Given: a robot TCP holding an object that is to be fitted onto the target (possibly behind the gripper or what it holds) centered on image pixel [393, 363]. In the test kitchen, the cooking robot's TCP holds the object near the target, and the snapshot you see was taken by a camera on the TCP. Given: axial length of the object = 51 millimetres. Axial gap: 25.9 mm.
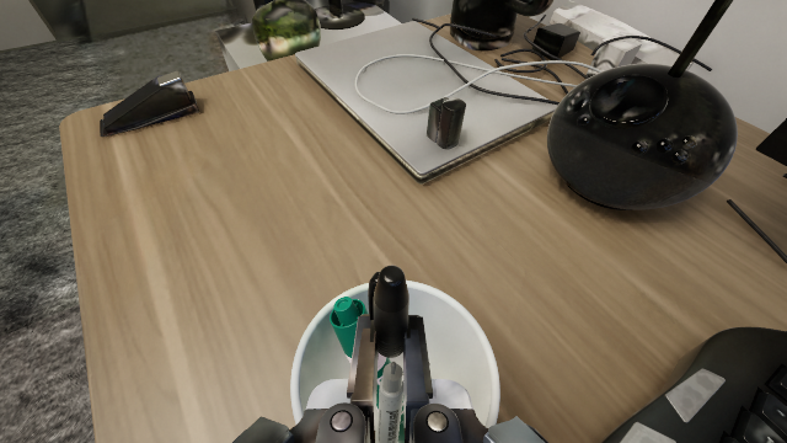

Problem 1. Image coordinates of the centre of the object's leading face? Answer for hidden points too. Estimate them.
[390, 341]
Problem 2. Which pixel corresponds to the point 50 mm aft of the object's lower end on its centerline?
[391, 274]
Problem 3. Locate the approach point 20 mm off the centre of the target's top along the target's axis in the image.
[394, 347]
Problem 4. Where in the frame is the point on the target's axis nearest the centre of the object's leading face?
[395, 342]
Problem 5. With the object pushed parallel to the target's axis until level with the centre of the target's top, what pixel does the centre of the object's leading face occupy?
[389, 363]
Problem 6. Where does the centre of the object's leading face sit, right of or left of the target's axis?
Left
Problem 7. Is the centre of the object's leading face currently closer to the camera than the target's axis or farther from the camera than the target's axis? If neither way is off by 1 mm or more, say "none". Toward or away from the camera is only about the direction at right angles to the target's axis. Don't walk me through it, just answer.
none
